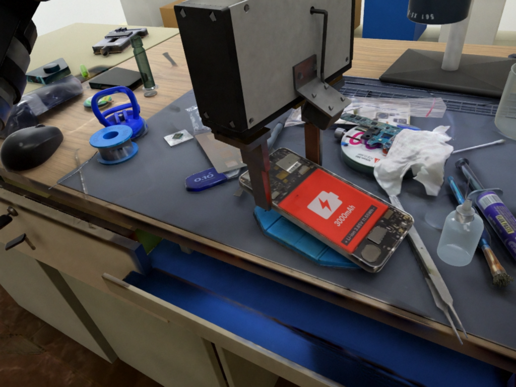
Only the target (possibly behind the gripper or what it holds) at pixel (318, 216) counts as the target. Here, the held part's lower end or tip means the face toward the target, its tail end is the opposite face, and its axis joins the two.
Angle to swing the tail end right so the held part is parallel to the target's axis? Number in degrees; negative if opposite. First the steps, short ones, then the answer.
Lower end at [321, 203]
10 mm back along its center line: [322, 196]
If it were straight, that would be at [321, 195]
The difference has a component of 1.6 px right
At about 1.1 px/mm, that's 1.6 / 1.1 = 1.5 mm
Its tail end leans asin(1.5 / 10) = 9° that way, so its lower end points left
Answer: -9
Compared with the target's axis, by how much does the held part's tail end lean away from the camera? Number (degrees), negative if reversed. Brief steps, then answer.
If it were straight, the held part would be seen about 49° from end-on
It's seen about 43° from end-on
Its tail end leans 49 - 43 = 6° closer to the camera, so its lower end points farther from the camera
Answer: -6
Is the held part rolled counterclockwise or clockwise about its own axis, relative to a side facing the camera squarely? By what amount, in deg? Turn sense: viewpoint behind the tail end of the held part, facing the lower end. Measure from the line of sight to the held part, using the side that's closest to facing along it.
Clockwise, 25°
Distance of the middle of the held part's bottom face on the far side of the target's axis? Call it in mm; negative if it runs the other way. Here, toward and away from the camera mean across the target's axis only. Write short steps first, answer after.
Lower end at [321, 203], target at [318, 216]
Gap along the axis ≈ 20.2 mm
Pushed straight on, it lands at [321, 219]
Its miss has a component of 2.8 px closer to the camera
Scale that way ≈ 0.71 px/mm
Offset = 2.8 / 0.71 = 3.9 mm
Answer: -3.9
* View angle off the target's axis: 47°
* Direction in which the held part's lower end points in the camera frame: [-0.02, 0.68, 0.73]
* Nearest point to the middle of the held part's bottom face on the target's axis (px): [318, 201]
